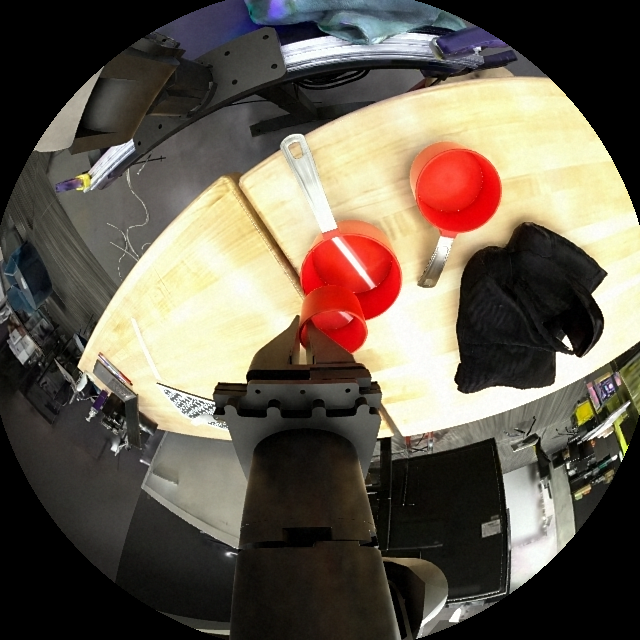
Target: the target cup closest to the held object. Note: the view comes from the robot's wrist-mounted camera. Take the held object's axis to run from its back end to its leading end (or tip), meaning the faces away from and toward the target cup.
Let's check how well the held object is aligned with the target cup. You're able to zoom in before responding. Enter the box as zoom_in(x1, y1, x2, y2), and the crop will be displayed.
zoom_in(200, 140, 460, 400)
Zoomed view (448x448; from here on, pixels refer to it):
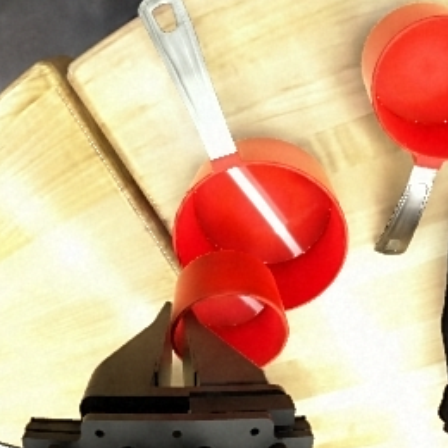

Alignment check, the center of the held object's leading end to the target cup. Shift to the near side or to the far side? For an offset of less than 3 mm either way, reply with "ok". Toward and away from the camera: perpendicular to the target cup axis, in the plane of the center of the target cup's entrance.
Near side
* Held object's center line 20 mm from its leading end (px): (227, 316)
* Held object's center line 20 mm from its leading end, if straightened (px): (220, 316)
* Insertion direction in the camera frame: [0.14, -0.64, 0.76]

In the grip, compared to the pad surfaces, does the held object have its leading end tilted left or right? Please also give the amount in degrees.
1 degree right
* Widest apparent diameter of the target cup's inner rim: 168 px
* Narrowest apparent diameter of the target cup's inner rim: 145 px
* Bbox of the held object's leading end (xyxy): [175, 249, 273, 325]

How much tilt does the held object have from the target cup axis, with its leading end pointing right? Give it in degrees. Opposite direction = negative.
-10

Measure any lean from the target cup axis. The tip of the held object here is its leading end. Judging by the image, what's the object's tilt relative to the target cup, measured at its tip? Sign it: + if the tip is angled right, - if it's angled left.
-10°

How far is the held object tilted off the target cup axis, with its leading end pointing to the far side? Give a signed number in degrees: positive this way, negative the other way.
0

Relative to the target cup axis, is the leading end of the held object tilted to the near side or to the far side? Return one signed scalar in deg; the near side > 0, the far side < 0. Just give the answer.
0
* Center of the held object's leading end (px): (224, 290)
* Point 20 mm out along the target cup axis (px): (258, 268)
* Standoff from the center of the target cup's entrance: 9.1 mm
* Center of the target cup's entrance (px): (260, 246)
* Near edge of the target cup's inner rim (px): (270, 165)
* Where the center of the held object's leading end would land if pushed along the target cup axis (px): (226, 279)

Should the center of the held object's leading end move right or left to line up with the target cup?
Right
